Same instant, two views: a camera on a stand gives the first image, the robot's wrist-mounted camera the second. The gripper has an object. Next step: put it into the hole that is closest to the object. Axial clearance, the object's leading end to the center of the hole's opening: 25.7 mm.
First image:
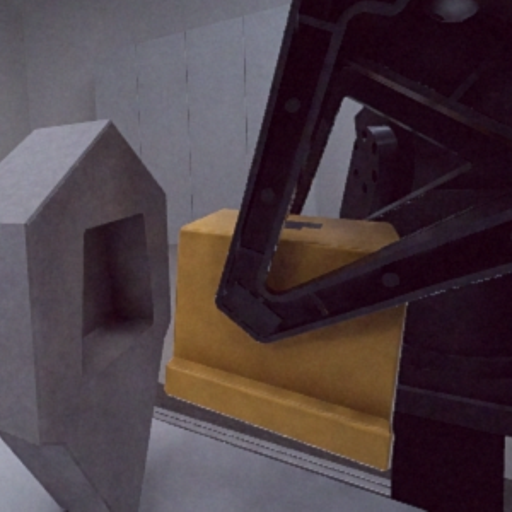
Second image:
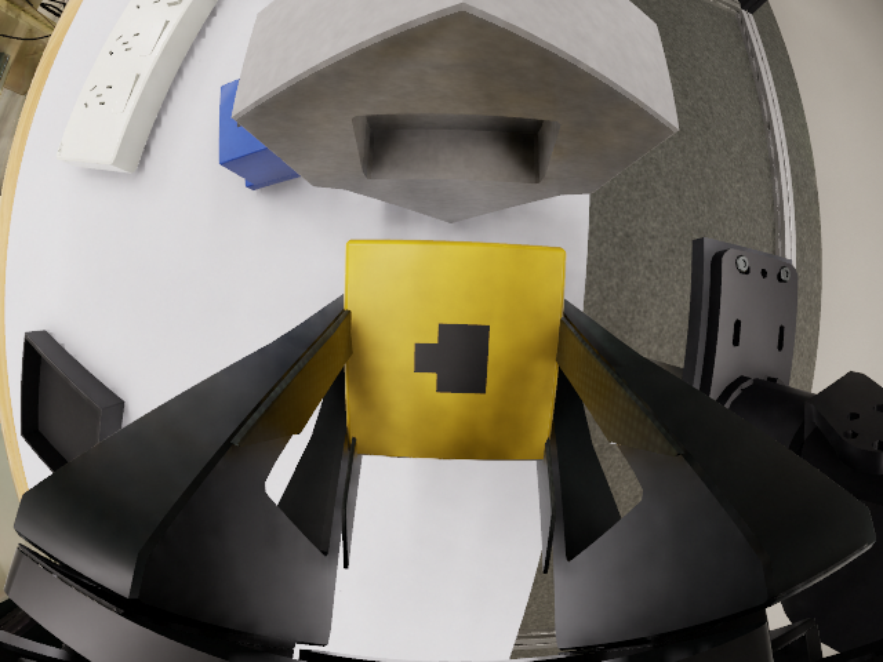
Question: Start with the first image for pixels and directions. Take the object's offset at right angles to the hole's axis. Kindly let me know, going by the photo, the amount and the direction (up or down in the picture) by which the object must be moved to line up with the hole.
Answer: Down, 2 mm
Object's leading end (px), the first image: (198, 287)
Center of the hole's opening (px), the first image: (120, 286)
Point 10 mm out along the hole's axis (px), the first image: (148, 289)
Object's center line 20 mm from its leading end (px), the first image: (271, 301)
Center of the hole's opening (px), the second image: (454, 153)
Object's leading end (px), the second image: (454, 246)
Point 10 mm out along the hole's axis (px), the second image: (454, 188)
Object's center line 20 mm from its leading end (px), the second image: (451, 326)
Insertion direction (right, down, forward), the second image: [0.02, -1.00, -0.07]
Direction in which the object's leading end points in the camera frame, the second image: [0.03, -0.99, -0.16]
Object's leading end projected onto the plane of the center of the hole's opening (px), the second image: (456, 150)
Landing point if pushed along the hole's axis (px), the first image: (121, 279)
